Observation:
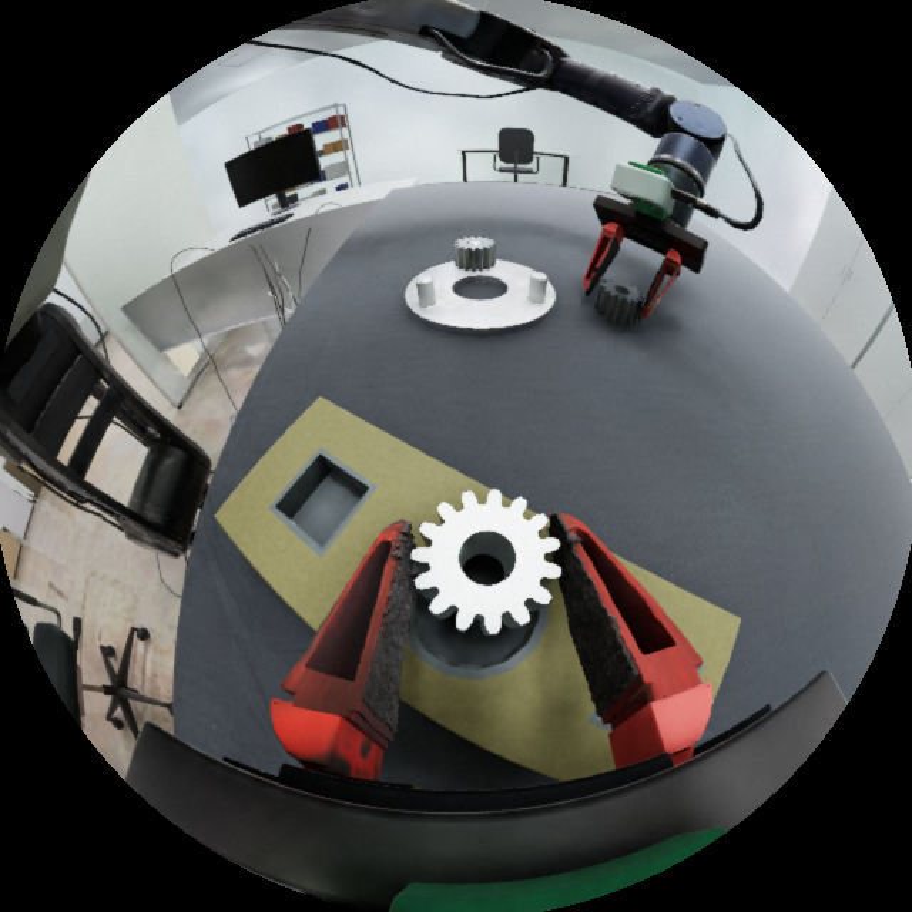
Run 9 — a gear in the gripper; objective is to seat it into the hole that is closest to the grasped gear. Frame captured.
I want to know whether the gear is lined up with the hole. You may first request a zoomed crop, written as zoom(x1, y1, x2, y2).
zoom(310, 470, 600, 760)
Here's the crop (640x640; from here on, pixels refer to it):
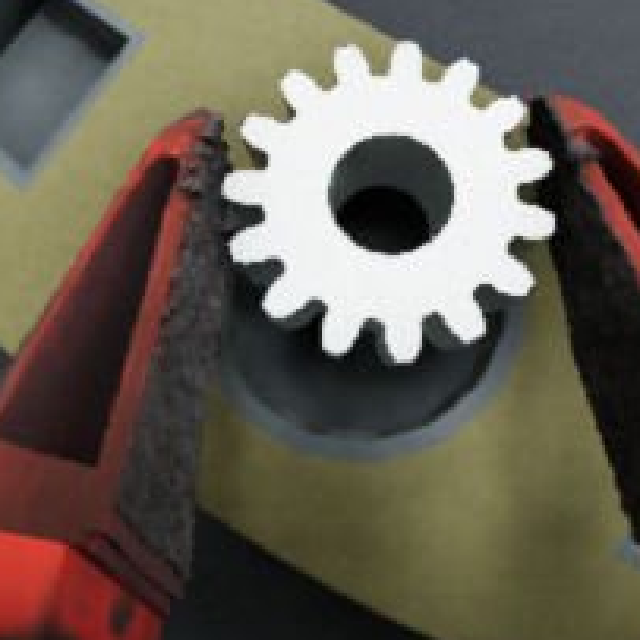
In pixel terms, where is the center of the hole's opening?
(360, 298)
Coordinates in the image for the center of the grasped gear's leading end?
(381, 231)
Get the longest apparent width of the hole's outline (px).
292
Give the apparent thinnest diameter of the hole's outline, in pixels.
278
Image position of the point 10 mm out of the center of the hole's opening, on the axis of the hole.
(360, 291)
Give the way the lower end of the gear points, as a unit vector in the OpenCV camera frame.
[0.03, 0.53, 0.85]
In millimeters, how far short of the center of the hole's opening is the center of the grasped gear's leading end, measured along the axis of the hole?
Unclear from nearly end-on: roughly 0 to 8 mm. A side view would help.
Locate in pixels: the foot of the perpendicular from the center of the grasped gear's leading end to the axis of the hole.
(360, 297)
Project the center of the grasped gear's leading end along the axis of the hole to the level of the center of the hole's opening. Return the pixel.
(381, 232)
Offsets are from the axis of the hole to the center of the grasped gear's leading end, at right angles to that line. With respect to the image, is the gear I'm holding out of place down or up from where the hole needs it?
up
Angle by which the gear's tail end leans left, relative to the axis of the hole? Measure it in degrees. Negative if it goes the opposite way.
-1
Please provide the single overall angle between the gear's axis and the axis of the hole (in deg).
1
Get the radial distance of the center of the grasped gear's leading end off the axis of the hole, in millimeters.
11.0
